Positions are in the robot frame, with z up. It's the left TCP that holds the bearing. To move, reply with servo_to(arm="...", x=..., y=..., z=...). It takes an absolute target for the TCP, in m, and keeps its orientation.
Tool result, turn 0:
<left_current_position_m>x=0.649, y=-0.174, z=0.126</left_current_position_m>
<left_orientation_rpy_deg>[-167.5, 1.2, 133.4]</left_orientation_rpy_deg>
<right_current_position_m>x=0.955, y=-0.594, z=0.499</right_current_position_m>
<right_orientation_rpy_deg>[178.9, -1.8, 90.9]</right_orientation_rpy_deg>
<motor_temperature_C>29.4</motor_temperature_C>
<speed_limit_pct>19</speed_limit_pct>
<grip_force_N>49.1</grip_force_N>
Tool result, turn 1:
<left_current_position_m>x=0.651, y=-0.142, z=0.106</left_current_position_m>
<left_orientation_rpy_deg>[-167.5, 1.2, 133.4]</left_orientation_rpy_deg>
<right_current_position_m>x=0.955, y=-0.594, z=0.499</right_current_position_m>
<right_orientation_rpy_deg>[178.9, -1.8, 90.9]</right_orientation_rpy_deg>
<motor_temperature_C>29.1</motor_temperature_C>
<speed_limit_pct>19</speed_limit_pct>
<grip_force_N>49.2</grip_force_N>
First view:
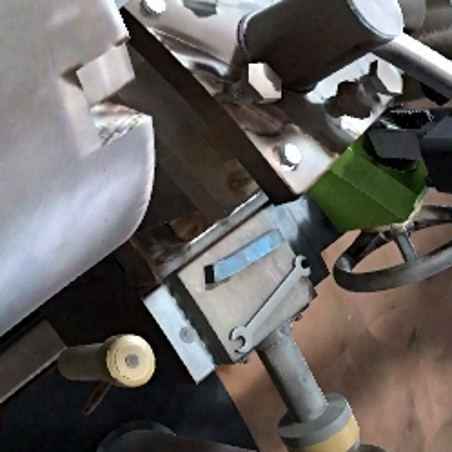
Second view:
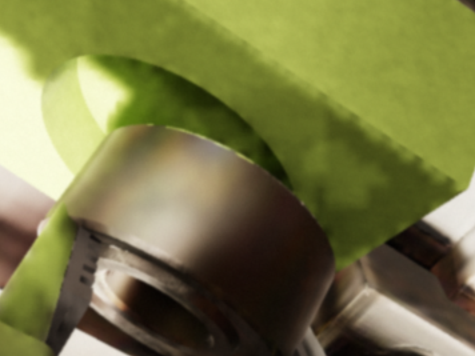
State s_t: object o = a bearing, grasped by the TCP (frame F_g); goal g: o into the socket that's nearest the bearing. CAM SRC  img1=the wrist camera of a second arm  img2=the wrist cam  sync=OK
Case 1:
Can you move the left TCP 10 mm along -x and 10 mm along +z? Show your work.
Now at x=0.651, y=-0.142, z=0.106
Move by x=-0.010, y=0.000, z=0.010
x: 0.651 - 0.010 = 0.641
y: -0.142 + 0.000 = -0.142
z: 0.106 + 0.010 = 0.116
Answer: servo_to(arm="left", x=0.641, y=-0.142, z=0.116)
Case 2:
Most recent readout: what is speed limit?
19%
